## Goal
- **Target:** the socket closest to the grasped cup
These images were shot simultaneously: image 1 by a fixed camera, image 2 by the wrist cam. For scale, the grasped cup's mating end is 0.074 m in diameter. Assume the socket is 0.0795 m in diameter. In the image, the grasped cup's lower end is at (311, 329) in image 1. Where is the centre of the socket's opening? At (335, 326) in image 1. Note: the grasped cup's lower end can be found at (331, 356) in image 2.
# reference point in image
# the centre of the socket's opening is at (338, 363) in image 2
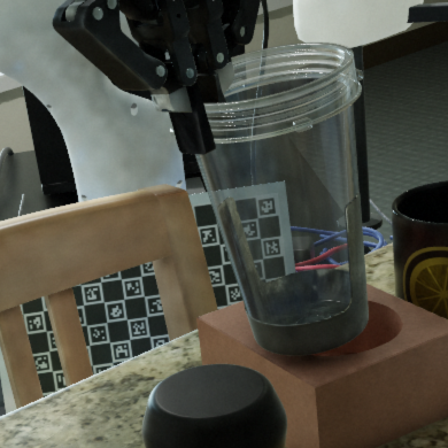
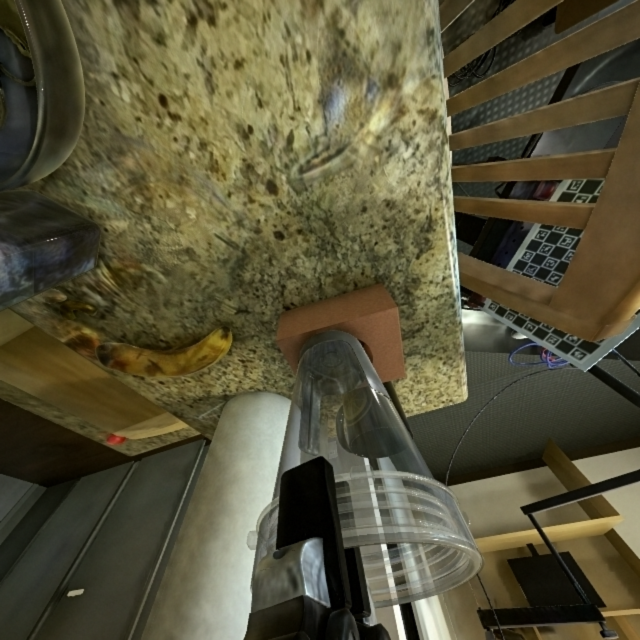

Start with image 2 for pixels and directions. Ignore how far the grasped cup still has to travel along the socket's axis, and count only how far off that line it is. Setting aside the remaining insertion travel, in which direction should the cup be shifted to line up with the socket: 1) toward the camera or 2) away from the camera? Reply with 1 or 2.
2

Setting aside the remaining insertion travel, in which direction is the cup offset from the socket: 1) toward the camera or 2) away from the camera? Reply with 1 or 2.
1

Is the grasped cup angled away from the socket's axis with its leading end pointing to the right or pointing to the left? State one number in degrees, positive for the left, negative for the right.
1

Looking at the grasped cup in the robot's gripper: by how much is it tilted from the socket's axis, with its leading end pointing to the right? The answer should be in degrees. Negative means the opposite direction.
-1

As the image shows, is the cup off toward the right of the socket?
No

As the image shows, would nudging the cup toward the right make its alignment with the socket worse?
No

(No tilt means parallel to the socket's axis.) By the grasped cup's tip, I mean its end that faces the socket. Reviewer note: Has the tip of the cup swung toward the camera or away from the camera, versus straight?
The tip has swung 6° away from the camera.

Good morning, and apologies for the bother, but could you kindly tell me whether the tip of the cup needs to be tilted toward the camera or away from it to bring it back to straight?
Toward

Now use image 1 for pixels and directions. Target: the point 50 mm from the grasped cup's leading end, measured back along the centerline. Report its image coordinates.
(296, 253)

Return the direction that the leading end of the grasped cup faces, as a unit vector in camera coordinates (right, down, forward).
[0.24, 0.86, 0.45]

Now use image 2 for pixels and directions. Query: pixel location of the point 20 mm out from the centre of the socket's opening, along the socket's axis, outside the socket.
(340, 376)

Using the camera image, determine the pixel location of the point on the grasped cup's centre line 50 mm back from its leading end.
(336, 391)

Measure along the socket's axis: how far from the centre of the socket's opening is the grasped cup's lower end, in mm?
6.2 mm

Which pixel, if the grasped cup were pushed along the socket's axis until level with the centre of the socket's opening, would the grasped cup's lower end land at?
(330, 352)

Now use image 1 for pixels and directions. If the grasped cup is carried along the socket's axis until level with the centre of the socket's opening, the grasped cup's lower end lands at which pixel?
(312, 338)

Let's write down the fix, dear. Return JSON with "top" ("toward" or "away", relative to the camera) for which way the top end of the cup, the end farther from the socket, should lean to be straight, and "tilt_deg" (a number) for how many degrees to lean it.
{"top": "away", "tilt_deg": 2}

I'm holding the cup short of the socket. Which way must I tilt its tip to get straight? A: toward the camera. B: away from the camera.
A
